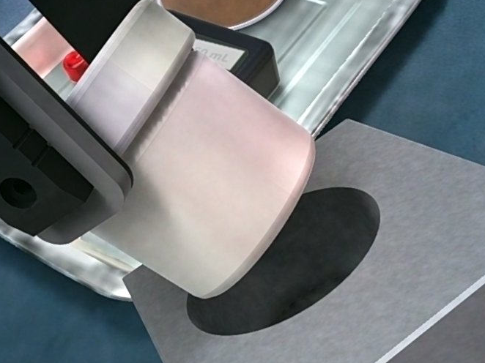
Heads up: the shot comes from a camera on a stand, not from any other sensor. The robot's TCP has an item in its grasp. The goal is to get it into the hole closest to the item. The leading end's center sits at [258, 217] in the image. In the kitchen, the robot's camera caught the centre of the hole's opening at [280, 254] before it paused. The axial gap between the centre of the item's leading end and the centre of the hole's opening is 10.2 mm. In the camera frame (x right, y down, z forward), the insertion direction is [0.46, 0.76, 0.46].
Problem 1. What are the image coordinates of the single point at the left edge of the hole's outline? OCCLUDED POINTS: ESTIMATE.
[187, 314]
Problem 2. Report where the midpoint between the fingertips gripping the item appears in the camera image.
[126, 130]
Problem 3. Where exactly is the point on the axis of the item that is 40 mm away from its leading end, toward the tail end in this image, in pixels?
[114, 119]
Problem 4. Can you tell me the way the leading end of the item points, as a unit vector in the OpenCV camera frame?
[0.78, 0.54, 0.32]
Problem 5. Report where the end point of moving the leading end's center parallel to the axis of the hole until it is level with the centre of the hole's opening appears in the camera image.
[278, 249]
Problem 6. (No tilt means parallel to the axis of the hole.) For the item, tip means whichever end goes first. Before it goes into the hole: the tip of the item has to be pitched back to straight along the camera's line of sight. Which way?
Away from the lens
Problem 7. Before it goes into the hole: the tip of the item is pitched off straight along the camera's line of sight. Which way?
Toward the lens
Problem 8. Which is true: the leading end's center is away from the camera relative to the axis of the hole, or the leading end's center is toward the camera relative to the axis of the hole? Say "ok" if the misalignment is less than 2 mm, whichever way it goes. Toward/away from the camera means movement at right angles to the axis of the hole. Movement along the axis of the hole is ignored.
Away
